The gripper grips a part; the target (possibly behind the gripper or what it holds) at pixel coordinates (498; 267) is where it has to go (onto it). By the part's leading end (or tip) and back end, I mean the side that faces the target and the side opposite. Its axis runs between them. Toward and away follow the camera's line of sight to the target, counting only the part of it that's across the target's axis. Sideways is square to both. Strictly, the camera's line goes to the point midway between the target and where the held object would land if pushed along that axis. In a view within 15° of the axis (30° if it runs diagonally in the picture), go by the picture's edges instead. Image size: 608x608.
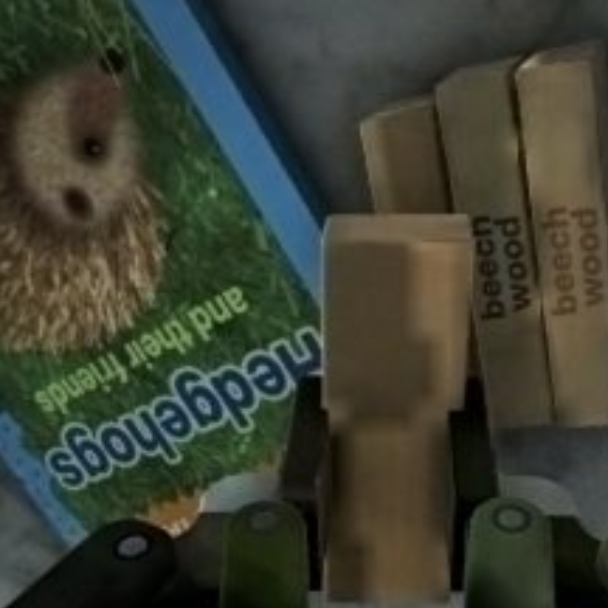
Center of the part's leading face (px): (391, 401)
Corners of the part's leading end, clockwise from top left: (326, 211), (468, 213), (446, 558), (329, 555)
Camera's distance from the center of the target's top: 19.1 cm
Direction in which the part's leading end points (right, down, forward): [0.04, -0.47, 0.88]
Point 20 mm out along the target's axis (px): (481, 302)
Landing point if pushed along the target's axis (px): (422, 348)

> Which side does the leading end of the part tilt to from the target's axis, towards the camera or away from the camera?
Away

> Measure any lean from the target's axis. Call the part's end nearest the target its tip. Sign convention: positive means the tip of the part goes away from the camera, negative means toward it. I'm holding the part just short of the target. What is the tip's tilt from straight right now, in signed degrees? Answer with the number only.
6

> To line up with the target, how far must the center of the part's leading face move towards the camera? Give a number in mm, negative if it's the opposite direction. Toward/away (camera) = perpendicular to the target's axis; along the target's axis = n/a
+25

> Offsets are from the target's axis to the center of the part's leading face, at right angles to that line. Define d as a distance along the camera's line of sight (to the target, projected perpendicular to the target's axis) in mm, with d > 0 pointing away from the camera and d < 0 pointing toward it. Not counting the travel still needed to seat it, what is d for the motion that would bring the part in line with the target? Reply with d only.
-25

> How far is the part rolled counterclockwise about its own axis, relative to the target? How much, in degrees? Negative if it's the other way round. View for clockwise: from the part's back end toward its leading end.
-13

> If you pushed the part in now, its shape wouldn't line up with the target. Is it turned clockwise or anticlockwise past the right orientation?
It's turned clockwise past it.

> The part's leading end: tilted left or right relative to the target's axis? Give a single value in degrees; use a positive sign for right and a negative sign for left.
-14
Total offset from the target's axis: 25 mm
